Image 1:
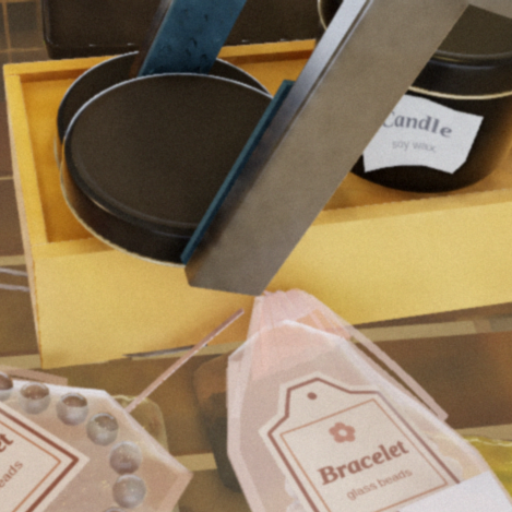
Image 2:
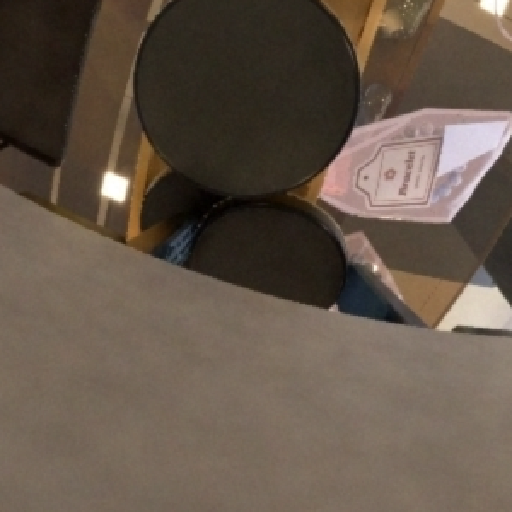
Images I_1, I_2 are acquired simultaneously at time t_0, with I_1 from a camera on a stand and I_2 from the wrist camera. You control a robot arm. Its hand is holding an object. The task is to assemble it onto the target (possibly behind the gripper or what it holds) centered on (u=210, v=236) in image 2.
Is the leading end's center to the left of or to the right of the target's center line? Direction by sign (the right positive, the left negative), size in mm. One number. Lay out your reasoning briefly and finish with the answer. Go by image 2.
Leading end at [269, 260], target at [210, 236]
Gap along the axis ≈ 4.1 mm
Pushed straight on, it lands at [269, 254]
Its miss has a component of 61.5 px to the right
Scale that way ≈ 2.32 px/mm
Offset = 61.5 / 2.32 = 26.5 mm
So: 26.5

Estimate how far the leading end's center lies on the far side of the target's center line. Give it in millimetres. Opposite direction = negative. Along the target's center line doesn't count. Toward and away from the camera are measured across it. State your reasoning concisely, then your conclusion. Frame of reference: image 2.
Image 2: leading end at [269, 260], target at [210, 236]
Image 1: leading end at [189, 176], target at [172, 119]
Let g be the gap along the axis, d the offset away from image 2's camera, and s the offset to the right in image 2
s ≈ 26.5 mm
In image 2 it looks 2.5 mm out along the axis: 0.57 g + 0.81 d - 0.11 s = 2.5
In image 1 it looks -14.4 mm out along the axis: 0.75 g - 0.23 d - 0.62 s = -14.4
Solving: g = 3.9 mm, d = 3.9 mm
So: 3.9
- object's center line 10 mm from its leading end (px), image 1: [192, 146]
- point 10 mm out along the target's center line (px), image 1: [174, 92]
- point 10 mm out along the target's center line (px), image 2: [206, 249]
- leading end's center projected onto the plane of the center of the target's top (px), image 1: [188, 187]

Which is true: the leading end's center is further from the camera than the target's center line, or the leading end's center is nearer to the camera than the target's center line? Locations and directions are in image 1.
nearer

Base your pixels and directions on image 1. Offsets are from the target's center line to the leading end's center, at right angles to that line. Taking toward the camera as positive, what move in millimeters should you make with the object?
-26.1 mm

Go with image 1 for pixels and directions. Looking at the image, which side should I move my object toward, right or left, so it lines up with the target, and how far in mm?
Left, 6.0 mm
